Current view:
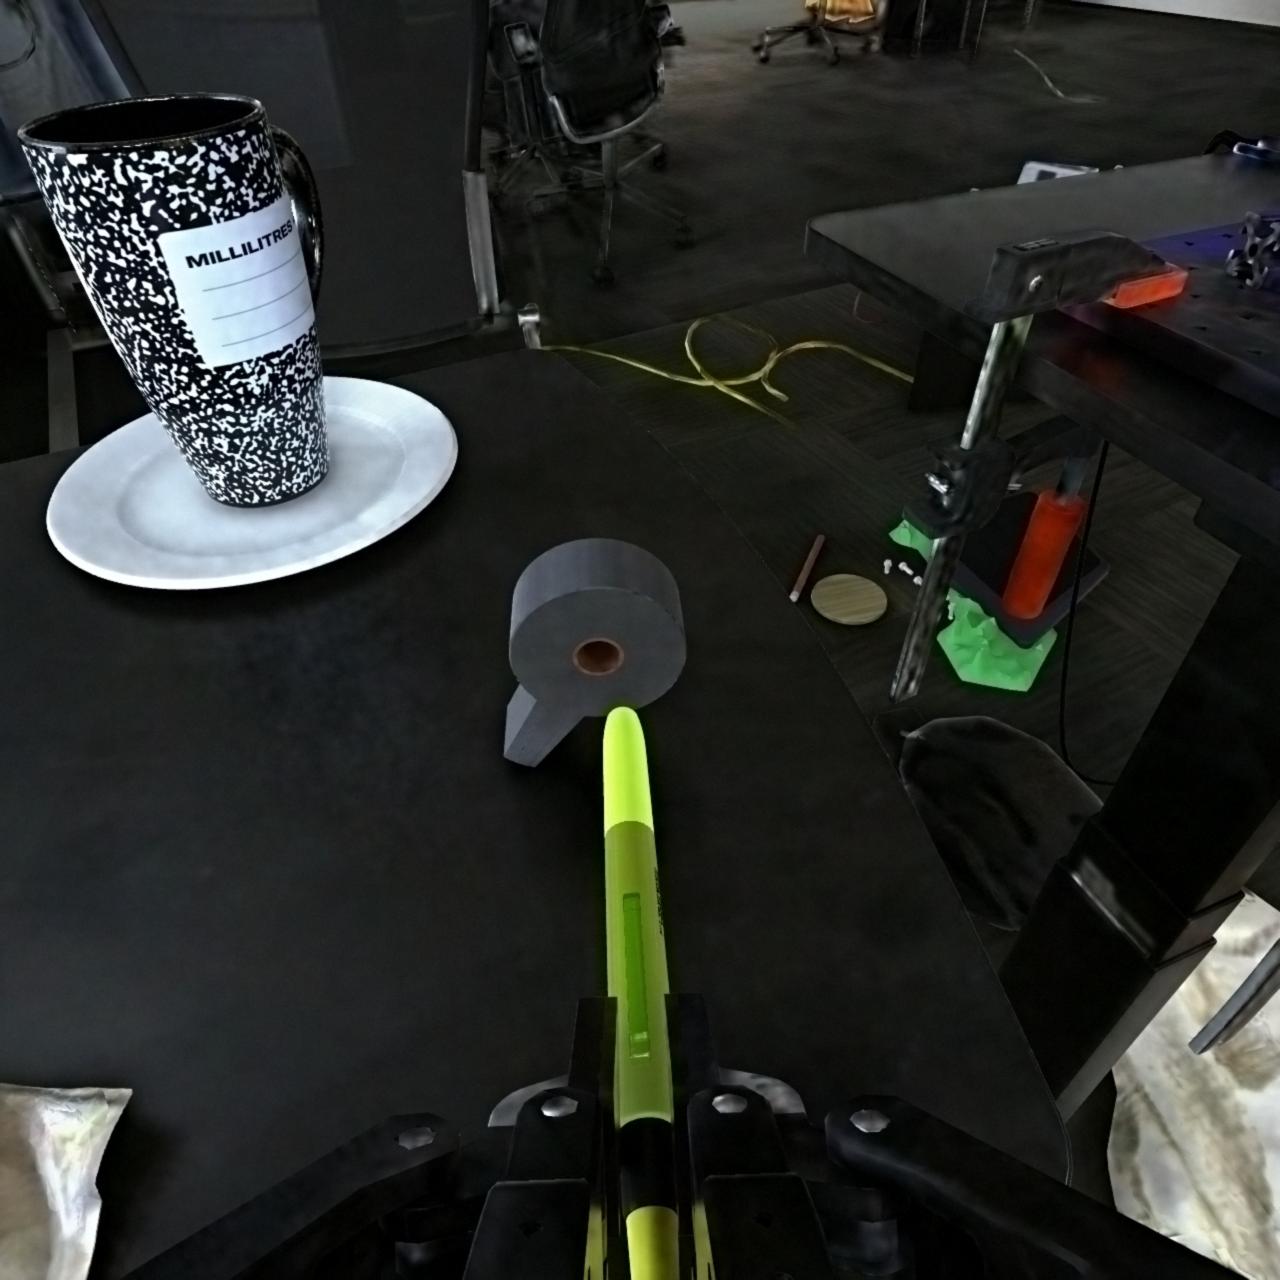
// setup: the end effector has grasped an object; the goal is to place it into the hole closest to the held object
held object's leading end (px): (622, 717)
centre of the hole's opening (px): (598, 657)
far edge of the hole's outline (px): (599, 672)
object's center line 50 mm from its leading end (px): (629, 836)
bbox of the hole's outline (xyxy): [576, 641, 619, 672]
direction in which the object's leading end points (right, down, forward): [-0.05, -0.52, 0.85]
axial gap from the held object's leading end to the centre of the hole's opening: 16.3 mm
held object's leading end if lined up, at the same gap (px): (599, 695)
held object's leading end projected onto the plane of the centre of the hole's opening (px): (620, 679)
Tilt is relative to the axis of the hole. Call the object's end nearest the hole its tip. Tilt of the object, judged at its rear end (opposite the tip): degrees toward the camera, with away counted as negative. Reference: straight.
11°
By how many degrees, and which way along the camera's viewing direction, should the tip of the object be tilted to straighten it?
11° toward the camera
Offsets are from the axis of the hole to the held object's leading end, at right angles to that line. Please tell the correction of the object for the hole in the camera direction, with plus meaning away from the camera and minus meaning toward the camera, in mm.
-9.8 mm
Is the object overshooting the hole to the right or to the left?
right
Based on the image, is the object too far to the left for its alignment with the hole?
No
